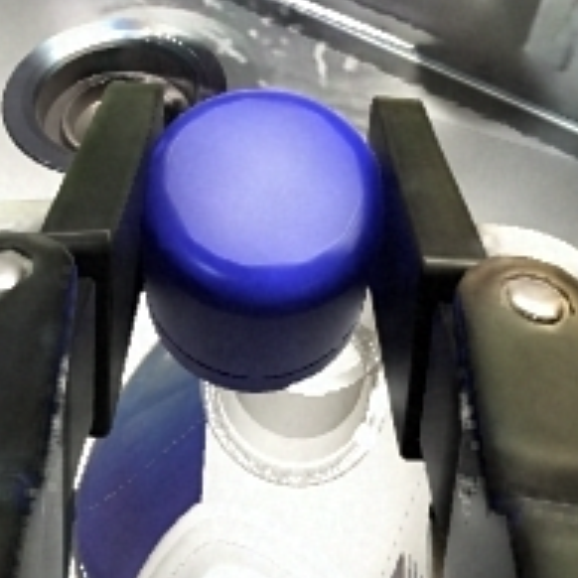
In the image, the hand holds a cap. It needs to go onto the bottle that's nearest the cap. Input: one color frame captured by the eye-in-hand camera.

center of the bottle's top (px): [307, 302]
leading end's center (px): [255, 273]
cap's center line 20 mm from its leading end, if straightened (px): [265, 174]
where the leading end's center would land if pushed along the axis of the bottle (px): [250, 323]
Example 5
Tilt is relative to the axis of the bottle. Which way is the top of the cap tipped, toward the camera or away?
toward
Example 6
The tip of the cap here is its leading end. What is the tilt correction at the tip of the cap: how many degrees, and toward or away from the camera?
4.4° toward the camera
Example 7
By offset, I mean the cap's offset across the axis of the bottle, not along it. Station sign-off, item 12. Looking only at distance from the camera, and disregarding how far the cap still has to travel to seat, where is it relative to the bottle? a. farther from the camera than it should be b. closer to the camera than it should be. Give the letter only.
b
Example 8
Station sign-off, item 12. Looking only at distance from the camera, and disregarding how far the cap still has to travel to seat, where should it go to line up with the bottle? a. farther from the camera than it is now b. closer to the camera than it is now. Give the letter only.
a
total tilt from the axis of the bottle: 4.4°
